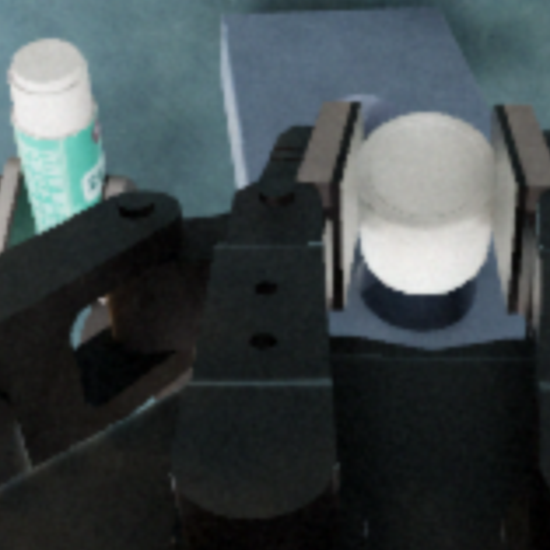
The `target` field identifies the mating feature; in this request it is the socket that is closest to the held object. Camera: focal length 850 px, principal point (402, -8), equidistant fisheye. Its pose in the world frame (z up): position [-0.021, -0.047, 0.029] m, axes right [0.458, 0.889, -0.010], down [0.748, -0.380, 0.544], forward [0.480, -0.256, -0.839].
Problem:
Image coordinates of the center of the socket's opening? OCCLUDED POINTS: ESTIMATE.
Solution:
(416, 282)
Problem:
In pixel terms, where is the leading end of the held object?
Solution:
(424, 238)
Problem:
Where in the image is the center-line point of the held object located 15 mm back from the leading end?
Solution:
(425, 197)
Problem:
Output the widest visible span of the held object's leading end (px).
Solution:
128
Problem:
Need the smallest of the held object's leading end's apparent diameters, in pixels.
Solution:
109
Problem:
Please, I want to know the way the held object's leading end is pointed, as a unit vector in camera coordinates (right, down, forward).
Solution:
[0.01, 0.72, 0.69]
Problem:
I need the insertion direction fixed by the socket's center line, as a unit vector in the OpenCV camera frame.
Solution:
[-0.13, 0.83, 0.54]
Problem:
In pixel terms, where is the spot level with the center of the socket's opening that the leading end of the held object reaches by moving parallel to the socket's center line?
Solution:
(411, 293)
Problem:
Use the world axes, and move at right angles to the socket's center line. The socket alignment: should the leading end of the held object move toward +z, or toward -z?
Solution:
-z
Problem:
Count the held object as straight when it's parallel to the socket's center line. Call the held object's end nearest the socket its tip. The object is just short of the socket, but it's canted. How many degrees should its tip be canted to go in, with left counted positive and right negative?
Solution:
+5.6°
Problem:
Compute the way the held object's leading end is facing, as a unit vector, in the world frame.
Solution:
[0.88, -0.44, -0.19]
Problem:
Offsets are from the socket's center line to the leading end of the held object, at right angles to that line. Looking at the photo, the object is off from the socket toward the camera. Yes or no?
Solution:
Yes
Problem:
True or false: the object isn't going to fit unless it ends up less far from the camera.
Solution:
False
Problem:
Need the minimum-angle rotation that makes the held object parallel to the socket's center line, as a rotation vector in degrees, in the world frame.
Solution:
[-6, -9, -8]
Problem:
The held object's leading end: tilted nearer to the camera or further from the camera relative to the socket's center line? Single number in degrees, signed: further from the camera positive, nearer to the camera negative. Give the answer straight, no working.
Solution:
12.3
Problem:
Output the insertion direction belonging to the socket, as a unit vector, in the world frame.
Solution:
[0.82, -0.57, 0.00]
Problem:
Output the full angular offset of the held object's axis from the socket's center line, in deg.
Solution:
13.5
